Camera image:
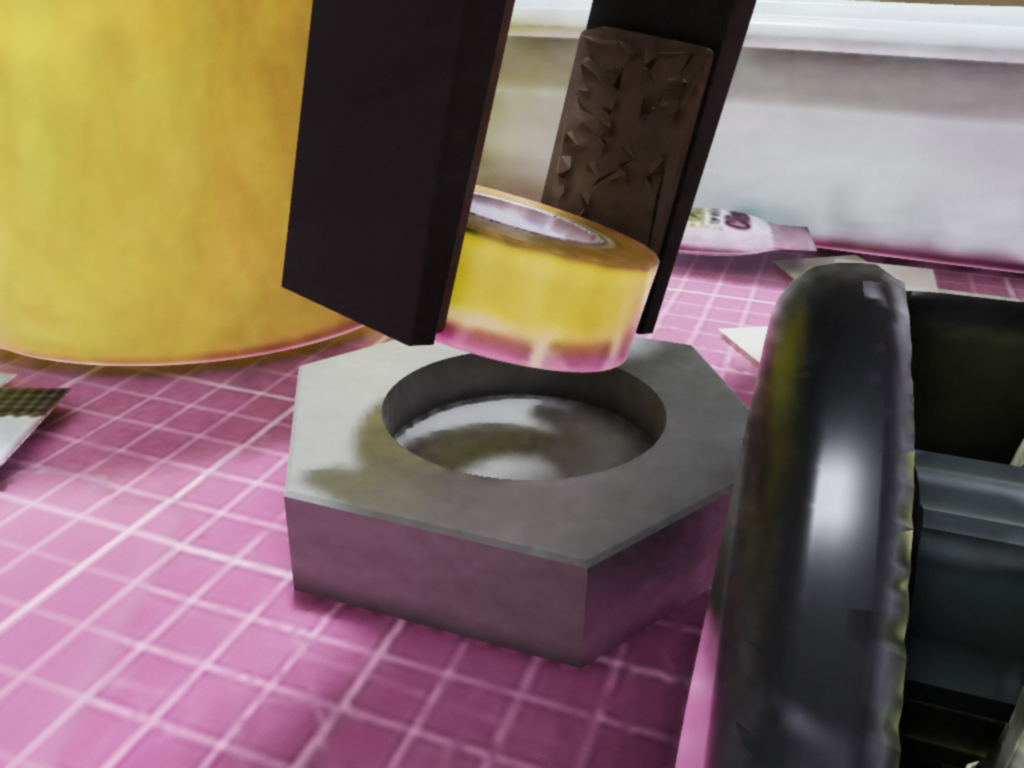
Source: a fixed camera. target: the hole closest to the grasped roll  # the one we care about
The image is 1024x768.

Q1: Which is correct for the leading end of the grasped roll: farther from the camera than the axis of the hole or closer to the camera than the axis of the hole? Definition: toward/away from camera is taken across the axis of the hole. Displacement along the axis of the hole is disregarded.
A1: Closer

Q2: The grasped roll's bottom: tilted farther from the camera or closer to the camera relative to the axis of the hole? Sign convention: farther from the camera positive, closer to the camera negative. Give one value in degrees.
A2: -6.4

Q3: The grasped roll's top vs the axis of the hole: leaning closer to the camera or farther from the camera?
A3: Farther

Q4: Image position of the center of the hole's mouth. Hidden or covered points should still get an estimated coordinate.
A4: (523, 405)

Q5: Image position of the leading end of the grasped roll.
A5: (486, 313)

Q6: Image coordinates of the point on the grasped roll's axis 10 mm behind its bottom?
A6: (504, 251)

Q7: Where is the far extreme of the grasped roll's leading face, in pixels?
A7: (486, 281)

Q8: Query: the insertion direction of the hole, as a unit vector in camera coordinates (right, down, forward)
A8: [-0.02, 0.90, 0.43]

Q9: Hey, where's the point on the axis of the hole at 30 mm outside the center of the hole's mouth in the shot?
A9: (528, 230)

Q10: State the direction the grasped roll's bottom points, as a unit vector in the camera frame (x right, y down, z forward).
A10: [-0.28, 0.91, 0.31]

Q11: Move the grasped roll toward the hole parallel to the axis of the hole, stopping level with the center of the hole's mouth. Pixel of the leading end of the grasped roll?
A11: (486, 418)

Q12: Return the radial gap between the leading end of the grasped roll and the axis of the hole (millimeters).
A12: 7.8
